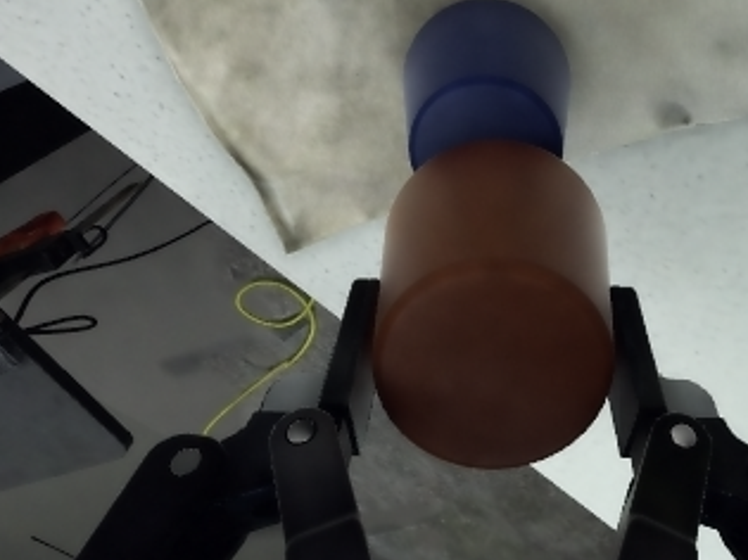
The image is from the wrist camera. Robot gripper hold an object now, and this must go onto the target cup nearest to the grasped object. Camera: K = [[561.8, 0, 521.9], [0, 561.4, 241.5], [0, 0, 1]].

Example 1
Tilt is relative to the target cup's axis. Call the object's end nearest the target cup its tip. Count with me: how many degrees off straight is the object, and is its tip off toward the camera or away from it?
12 degrees, away from the camera.
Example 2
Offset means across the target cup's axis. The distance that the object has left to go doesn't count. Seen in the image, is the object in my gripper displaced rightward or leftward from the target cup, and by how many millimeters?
Rightward, 3.5 mm
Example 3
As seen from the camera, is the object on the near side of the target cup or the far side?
far
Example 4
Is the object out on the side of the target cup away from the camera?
Yes
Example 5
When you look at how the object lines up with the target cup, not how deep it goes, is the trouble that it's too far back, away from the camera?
Yes
